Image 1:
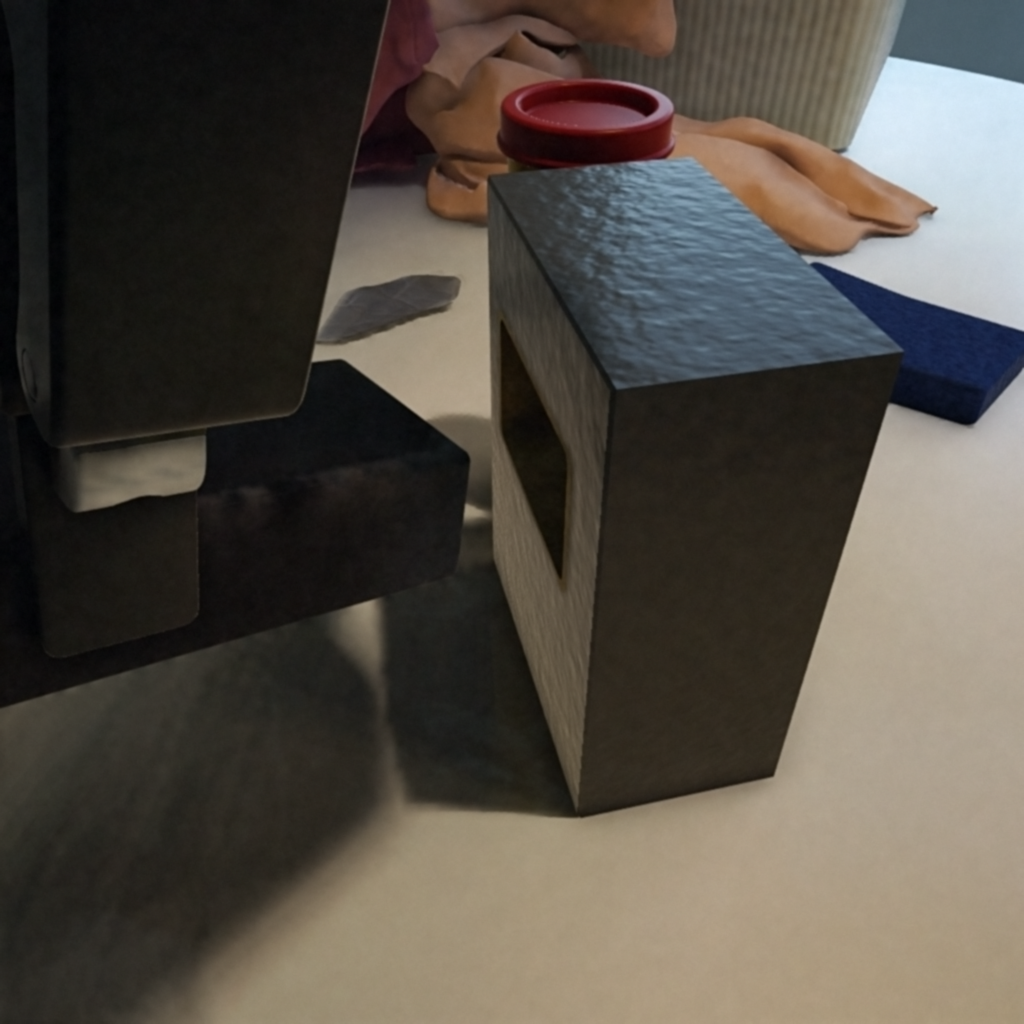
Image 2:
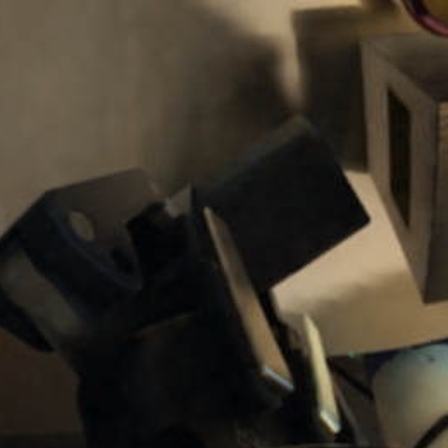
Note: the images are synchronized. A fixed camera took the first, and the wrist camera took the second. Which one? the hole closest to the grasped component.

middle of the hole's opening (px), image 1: (529,442)
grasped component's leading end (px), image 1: (401,461)
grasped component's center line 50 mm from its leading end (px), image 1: (154,510)
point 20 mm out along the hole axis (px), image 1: (435,455)
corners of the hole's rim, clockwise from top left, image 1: (500,314), (567,457), (561,585), (501,432)
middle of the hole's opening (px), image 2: (399,157)
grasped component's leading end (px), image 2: (337,166)
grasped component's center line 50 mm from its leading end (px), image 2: (238,231)
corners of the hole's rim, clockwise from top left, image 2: (387,85), (410,111), (408,230), (390,191)
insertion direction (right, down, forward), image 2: [0.99, -0.15, -0.03]
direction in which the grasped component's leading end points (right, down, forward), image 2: [0.83, -0.55, -0.05]
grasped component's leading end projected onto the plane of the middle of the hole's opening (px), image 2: (399,157)
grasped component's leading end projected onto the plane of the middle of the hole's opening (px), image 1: (529,443)
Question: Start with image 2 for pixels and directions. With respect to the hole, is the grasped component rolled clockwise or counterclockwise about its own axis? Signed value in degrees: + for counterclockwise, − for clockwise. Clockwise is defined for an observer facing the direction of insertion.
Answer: 6.3
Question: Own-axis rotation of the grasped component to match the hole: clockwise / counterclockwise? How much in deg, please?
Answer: clockwise, 6.3°
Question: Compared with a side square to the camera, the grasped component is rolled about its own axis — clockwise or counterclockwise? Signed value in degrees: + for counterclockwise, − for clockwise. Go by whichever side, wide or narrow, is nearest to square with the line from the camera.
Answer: -25.2
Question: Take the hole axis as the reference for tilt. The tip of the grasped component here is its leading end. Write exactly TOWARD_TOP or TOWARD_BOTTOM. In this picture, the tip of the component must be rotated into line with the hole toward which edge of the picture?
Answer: TOWARD_BOTTOM
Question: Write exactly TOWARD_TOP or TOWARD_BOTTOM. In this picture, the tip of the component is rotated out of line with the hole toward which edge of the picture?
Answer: TOWARD_TOP
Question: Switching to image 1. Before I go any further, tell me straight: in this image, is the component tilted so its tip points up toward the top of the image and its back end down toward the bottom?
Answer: Yes
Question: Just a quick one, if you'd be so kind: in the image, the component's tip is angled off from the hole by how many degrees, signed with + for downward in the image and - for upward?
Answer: -2.8°
